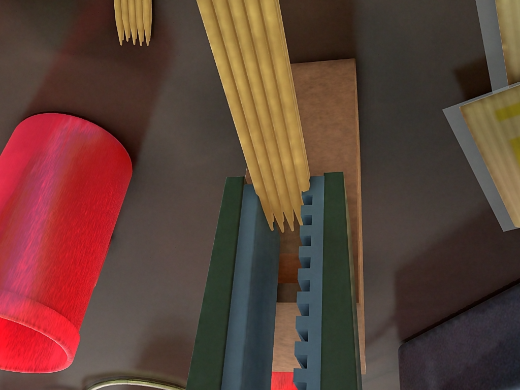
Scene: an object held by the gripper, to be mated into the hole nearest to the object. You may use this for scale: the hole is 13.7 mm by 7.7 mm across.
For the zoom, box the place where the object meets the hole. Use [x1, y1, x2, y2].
[200, 110, 430, 340]
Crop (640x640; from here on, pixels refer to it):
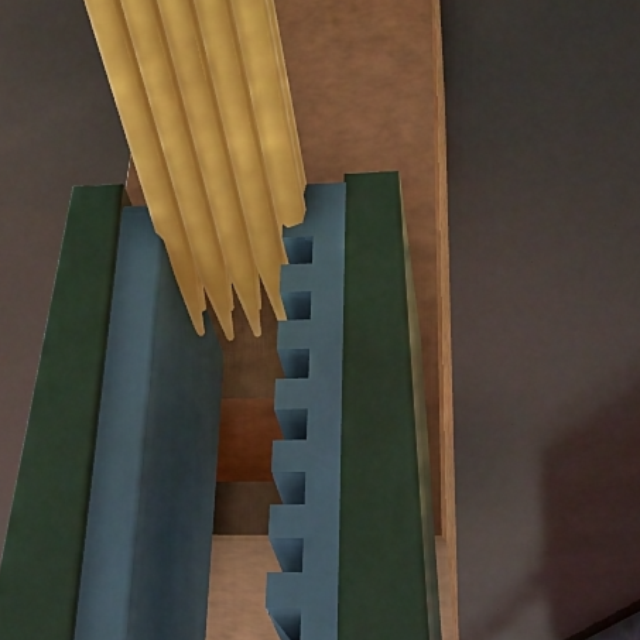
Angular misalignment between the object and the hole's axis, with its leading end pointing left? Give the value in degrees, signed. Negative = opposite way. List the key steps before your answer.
Leading end at (259, 326)
30 mm back along its center line: (185, 19)
If it were straight, that would be at (190, 18)
The difference has a component of 5.0 px left
At about 17.64 px/mm, that's 5.0 / 17.64 = 0.3 mm
Its tail end leans asin(0.3 / 30) = 1° that way, so its leading end points right
Answer: -1
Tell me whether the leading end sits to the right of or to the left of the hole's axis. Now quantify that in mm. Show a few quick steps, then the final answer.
Leading end at (259, 326), hole at (235, 439)
Gap along the axis ≈ 13.9 mm
Pushed straight in, it lands at (282, 428)
Its miss has a component of 48.5 px right
Scale that way ≈ 12.63 px/mm
Offset = 48.5 / 12.63 = 3.8 mm
Answer: 3.8 mm right
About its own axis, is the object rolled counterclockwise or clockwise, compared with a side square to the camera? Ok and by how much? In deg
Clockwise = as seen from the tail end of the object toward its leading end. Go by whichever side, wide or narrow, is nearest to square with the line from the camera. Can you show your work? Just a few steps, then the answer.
Across its leading end, its midline runs from (200, 328) to (320, 323)
Square to the camera, that would run from (200, 340) to (318, 312)
So it's rolled about 14° clockwise
Answer: 14° clockwise
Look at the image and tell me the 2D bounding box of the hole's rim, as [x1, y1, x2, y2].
[145, 397, 322, 481]
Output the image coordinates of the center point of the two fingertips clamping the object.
(258, 280)
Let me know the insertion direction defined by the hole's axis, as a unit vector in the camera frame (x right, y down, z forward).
[0.18, 0.63, 0.76]
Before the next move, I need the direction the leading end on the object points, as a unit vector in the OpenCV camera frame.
[0.19, 0.63, 0.76]
